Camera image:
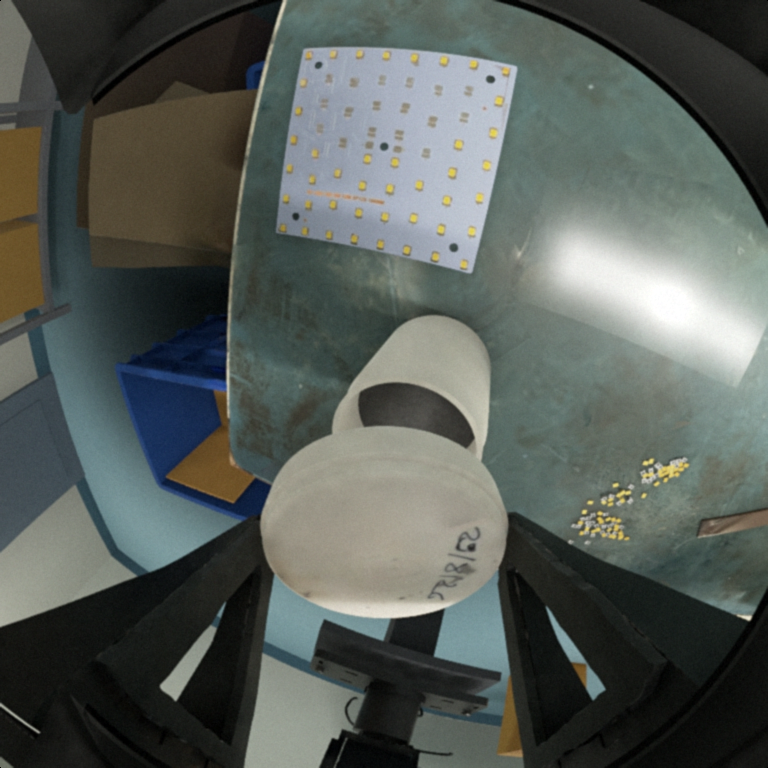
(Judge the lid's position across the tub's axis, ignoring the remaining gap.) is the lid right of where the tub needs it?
yes

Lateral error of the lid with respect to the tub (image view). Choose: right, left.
Right

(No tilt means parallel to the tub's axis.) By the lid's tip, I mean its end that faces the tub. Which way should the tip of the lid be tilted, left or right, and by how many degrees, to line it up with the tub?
Right, 15 degrees

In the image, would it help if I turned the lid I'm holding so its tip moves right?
Yes

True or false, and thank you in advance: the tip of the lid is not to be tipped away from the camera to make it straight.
True

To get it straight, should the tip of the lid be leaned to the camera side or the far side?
Lean it 4° to the camera side.

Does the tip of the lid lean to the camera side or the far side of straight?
It leans to the far side, by 4°.

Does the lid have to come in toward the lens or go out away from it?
out

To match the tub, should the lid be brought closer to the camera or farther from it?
Farther
